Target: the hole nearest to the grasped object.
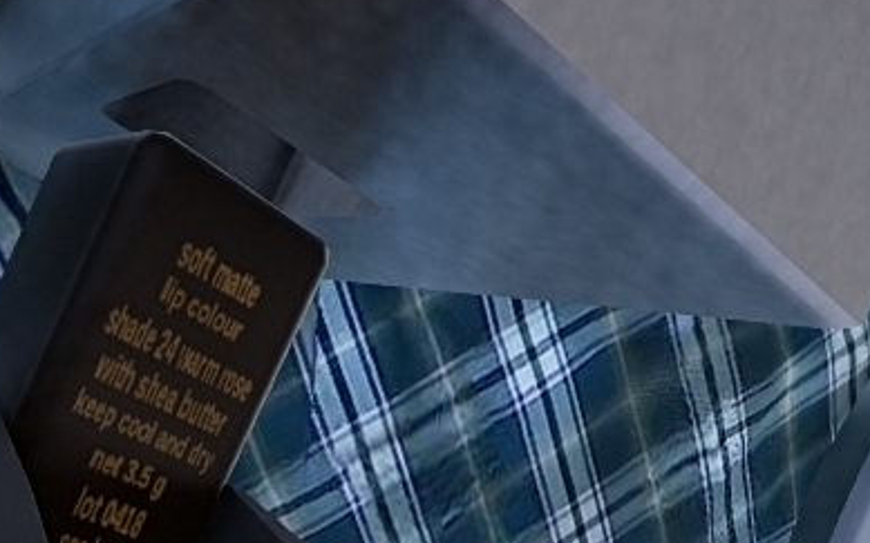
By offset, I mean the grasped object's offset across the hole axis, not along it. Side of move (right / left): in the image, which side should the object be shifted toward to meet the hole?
Right
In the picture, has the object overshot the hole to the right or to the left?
It has overshot to the left.
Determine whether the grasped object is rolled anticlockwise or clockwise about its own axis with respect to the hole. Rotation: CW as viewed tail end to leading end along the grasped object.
clockwise
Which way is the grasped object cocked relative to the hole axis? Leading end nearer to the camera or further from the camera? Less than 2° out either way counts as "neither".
neither
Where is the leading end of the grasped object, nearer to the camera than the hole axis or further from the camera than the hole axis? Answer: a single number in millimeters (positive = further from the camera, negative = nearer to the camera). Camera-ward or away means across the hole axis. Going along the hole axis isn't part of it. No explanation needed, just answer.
-0.4
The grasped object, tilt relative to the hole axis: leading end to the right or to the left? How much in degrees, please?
1° left
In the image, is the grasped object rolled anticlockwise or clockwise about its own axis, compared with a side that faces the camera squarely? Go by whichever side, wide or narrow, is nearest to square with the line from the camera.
clockwise
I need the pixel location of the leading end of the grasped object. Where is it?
(195,188)
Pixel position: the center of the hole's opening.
(234,158)
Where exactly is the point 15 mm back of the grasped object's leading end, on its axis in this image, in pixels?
(120,354)
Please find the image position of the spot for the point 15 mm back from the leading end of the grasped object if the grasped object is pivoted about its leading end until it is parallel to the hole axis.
(118,354)
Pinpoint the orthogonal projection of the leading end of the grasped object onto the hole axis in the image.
(215,199)
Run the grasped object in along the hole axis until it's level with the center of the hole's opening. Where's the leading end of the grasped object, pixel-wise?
(214,147)
